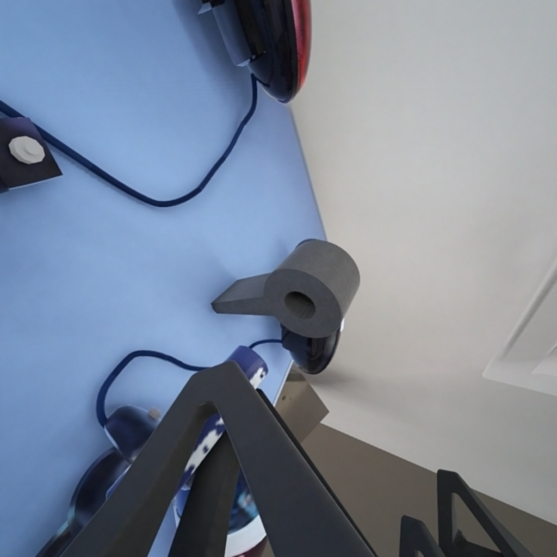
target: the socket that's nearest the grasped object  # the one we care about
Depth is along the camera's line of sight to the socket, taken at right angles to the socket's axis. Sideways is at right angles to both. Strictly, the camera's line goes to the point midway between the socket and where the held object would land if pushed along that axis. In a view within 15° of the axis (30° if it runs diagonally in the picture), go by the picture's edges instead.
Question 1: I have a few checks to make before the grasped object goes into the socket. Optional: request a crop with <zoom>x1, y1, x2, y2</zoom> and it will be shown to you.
<zoom>210, 220, 360, 370</zoom>
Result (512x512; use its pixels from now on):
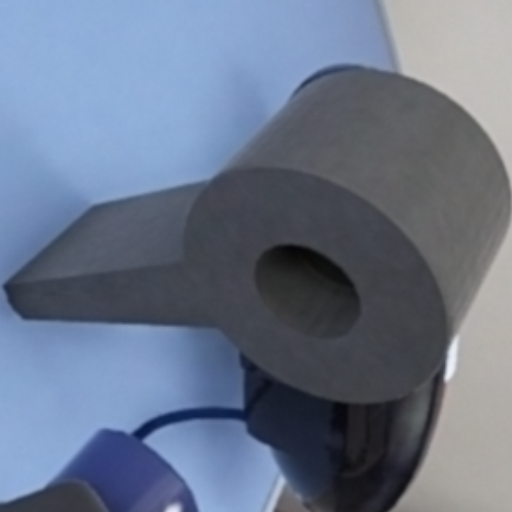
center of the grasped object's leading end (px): (153, 466)
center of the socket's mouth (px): (306, 292)
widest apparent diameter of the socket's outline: 118 px
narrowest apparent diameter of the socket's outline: 79 px
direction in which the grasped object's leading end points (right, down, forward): [0.57, -0.59, 0.57]
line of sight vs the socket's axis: 48 deg
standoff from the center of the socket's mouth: 32 mm
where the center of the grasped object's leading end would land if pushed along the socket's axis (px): (293, 281)
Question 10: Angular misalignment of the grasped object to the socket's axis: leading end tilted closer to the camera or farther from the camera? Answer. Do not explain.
closer
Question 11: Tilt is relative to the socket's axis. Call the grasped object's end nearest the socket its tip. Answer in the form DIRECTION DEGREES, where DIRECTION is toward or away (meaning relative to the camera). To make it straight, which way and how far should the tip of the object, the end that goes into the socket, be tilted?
away 9
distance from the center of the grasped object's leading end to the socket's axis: 2 mm
